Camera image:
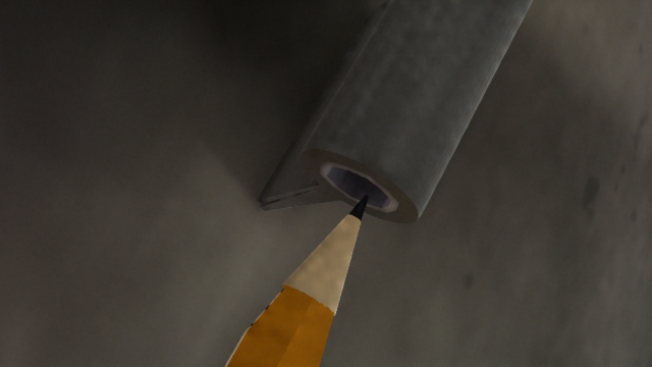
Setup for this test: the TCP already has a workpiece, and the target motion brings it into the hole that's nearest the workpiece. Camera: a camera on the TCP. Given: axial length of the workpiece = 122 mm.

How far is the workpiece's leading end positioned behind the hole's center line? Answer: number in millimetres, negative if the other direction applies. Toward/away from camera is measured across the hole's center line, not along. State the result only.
-2
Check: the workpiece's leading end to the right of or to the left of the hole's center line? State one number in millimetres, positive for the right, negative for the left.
1
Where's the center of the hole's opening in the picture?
(358, 187)
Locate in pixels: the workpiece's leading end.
(367, 195)
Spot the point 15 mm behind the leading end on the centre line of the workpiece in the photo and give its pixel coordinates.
(285, 341)
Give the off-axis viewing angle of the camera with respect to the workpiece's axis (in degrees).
72 degrees
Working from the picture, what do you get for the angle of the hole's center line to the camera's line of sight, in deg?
72 degrees
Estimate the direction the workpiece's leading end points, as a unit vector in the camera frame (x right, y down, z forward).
[0.48, -0.83, 0.29]
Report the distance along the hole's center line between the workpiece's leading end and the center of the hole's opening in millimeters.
1 mm
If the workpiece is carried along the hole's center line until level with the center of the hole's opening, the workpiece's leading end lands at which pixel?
(371, 186)
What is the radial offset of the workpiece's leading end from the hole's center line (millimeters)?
2 mm
